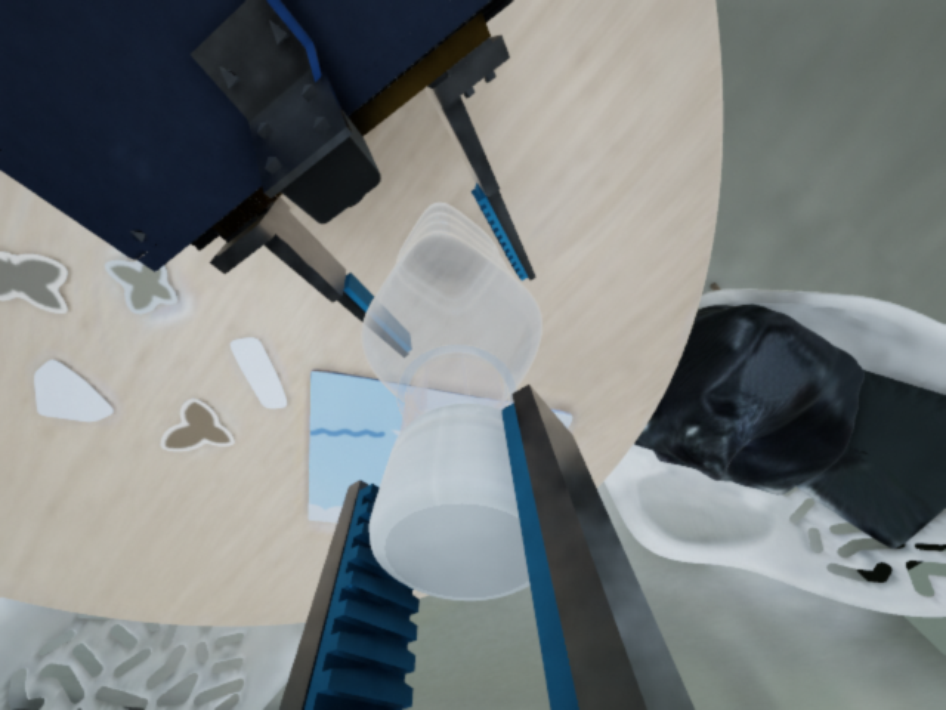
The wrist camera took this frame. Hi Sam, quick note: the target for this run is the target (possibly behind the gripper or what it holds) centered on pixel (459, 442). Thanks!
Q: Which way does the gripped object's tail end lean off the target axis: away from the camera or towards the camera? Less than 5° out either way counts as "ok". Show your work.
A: If it were straight, the gripped object would be seen about 45° from end-on
It's seen about 46° from end-on
Its tail end leans 46 - 45 = 1° away from the camera, so its leading end points towards the camera
So: ok
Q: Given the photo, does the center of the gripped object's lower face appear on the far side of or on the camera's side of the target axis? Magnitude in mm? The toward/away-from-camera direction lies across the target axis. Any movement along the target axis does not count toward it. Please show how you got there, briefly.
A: Leading end at [468, 457], target at [459, 442]
Gap along the axis ≈ 5.0 mm
Pushed straight on, it lands at [467, 441]
Its miss has a component of 0.1 px towards the camera
Scale that way ≈ 3.25 px/mm
Offset = 0.1 / 3.25 = 0.0 mm
So: 0.0 mm
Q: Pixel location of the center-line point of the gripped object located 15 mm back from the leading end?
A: [465, 518]
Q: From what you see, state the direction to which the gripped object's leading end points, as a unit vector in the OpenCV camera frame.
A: [0.03, -0.48, 0.88]
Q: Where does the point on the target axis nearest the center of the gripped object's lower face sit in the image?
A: [460, 458]
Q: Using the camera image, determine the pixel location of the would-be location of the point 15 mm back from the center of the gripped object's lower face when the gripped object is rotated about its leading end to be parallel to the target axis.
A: [474, 518]
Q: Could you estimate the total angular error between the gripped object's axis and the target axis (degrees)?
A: 6
